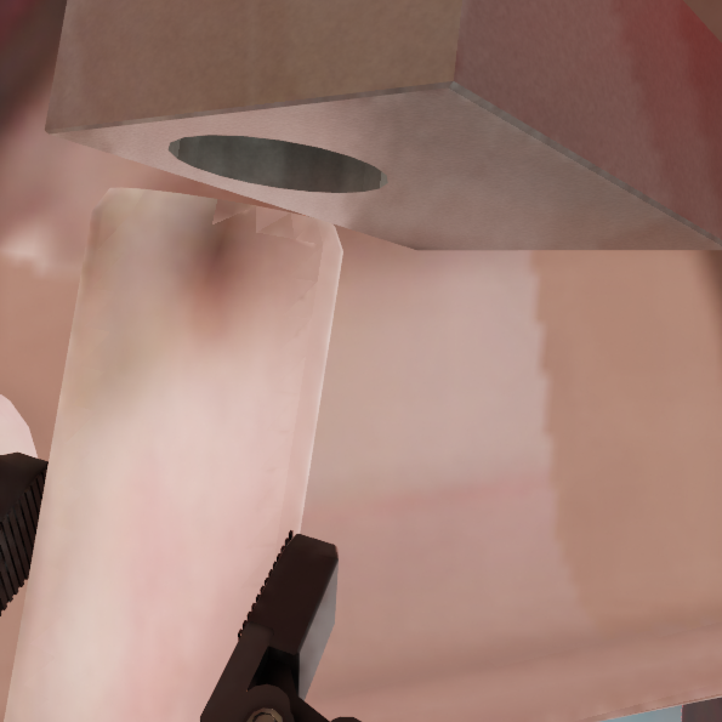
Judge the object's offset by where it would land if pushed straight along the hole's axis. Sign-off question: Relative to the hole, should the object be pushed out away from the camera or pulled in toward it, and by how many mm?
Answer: Out away from the camera, 20.9 mm
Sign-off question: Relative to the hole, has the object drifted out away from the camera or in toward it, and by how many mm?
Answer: In toward the camera, 20.9 mm
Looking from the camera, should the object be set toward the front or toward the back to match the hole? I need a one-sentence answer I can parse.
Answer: It should be set toward the back.
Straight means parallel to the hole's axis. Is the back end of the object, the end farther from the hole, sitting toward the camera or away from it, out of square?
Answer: Away from it
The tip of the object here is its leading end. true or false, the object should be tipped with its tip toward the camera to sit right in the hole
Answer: false
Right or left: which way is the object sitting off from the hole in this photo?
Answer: left
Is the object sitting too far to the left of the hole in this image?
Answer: Yes
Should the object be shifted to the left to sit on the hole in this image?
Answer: No
